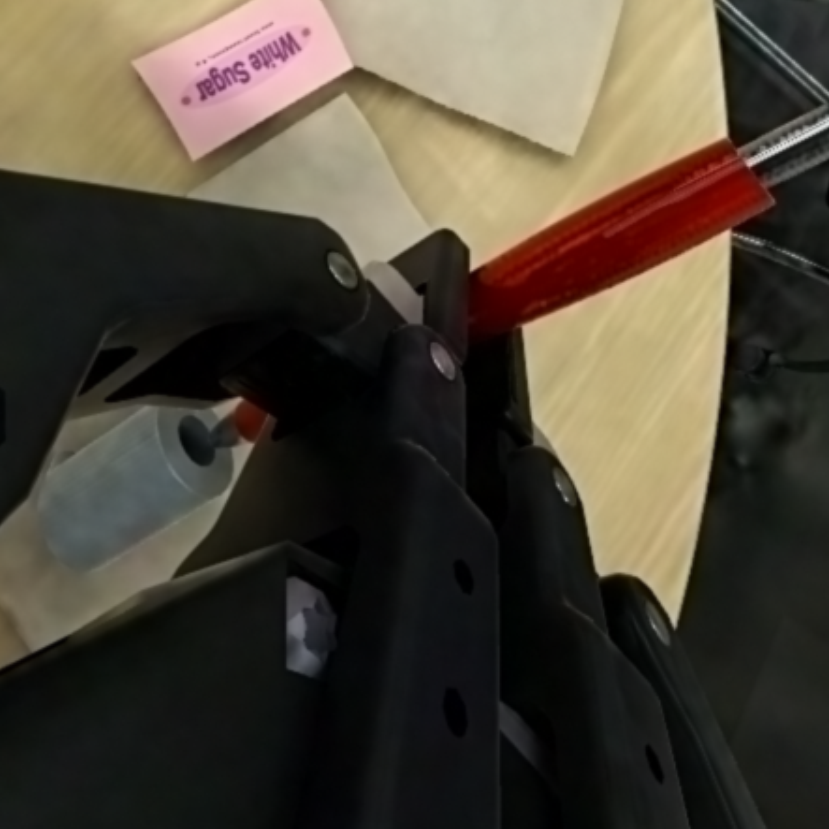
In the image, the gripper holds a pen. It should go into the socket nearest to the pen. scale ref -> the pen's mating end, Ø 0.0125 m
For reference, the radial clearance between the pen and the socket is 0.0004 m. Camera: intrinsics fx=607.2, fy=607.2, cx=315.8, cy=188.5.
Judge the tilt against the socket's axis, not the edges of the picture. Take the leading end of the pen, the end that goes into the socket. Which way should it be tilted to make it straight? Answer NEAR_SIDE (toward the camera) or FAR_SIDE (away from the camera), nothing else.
NEAR_SIDE
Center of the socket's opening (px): (197, 440)
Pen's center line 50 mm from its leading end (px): (358, 366)
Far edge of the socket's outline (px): (209, 432)
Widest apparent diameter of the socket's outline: 55 px
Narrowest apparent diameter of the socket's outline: 31 px
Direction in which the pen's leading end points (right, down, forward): [-0.68, 0.51, 0.52]
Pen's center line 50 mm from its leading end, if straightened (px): (378, 334)
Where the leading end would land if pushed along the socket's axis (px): (201, 447)
